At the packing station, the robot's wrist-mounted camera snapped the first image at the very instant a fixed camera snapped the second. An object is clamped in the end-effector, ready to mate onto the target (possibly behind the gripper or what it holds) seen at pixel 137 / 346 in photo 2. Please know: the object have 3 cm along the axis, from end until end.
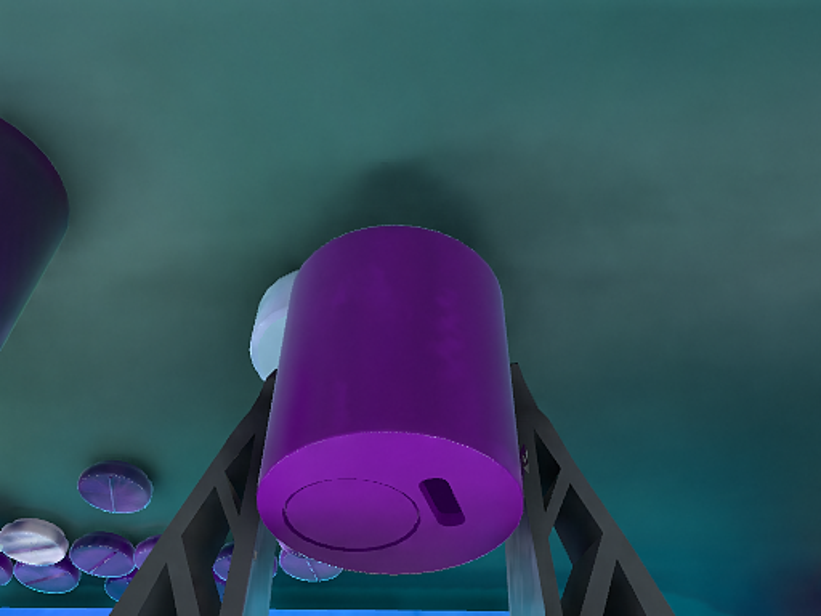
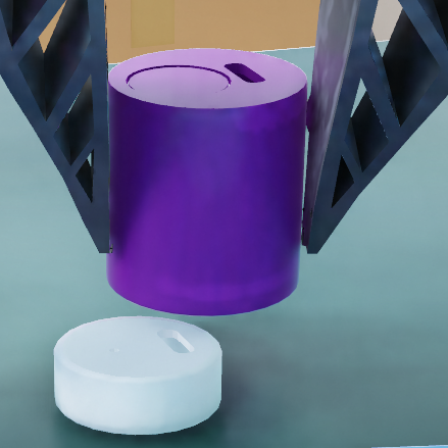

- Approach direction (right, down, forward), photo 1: [0.02, -0.68, 0.74]
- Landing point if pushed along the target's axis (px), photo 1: x=397, y=285
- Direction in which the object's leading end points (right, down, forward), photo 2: [0.03, 0.92, 0.39]
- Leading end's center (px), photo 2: x=201, y=277
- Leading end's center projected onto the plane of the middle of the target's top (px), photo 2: x=201, y=304
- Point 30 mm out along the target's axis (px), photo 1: x=303, y=543
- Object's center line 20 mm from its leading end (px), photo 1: x=392, y=432
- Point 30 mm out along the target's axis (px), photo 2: x=136, y=138
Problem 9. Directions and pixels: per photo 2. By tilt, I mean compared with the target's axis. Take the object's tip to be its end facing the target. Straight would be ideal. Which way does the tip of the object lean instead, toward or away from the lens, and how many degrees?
Away from the lens, 2°
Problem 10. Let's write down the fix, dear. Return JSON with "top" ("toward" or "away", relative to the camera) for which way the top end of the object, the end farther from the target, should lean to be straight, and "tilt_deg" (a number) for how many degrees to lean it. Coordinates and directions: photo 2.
{"top": "away", "tilt_deg": 2}
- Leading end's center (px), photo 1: x=396, y=306
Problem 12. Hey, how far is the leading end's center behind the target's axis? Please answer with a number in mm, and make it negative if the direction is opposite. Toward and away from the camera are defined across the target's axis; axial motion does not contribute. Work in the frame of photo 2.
15.4
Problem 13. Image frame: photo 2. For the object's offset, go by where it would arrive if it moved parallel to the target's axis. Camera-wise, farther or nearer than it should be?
Farther
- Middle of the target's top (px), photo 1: x=327, y=359
